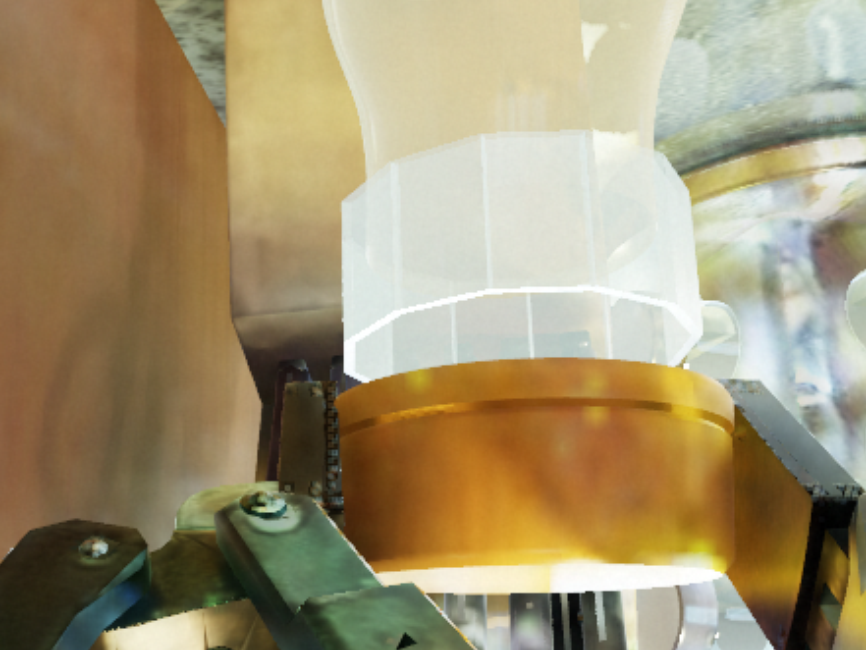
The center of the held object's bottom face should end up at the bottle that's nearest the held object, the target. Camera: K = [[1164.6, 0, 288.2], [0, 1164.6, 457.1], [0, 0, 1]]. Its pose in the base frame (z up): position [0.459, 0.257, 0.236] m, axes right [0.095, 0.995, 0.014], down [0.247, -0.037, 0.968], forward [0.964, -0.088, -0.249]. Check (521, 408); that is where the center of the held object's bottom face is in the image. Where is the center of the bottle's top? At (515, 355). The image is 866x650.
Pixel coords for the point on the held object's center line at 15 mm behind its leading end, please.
(525, 516)
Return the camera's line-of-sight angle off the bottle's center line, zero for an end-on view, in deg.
71
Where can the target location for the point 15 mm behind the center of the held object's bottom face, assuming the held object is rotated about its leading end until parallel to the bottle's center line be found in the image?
(528, 515)
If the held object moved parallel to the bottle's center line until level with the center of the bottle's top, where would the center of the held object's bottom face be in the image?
(518, 362)
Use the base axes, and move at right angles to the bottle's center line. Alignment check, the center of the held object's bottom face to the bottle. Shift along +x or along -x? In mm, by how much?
3.2 mm -x
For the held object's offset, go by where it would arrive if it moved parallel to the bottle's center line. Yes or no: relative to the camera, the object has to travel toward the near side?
Yes
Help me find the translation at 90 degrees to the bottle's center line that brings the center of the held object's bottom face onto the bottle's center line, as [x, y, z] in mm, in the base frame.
[-3.2, -0.7, 0.0]
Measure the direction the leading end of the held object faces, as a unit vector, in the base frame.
[-0.06, 0.03, -1.00]
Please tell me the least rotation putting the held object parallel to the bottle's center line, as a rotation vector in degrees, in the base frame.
[-2, -3, 0]
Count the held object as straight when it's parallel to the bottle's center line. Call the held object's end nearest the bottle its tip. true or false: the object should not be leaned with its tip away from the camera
false
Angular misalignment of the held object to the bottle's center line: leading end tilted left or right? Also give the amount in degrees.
2° right
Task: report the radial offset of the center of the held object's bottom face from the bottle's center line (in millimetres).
3.3
